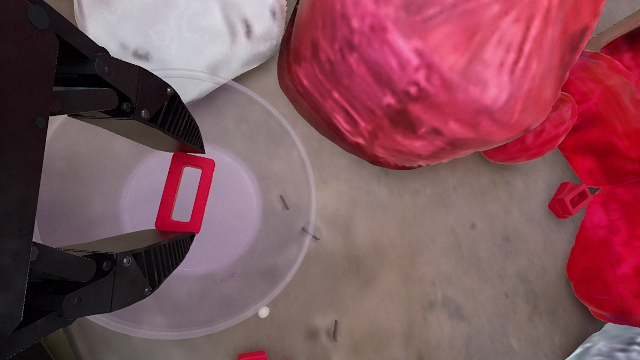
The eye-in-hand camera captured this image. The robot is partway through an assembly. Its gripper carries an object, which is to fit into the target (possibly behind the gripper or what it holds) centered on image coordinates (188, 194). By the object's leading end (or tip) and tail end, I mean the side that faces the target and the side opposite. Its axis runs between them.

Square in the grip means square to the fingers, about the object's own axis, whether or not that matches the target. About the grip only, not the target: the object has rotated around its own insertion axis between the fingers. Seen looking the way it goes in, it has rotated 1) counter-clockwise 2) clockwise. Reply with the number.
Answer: 2

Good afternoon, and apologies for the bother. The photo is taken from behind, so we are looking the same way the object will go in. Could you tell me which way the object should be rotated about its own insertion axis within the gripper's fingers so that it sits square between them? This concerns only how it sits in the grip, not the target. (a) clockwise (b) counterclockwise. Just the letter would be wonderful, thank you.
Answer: b

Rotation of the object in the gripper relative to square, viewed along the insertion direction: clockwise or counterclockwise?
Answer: Clockwise
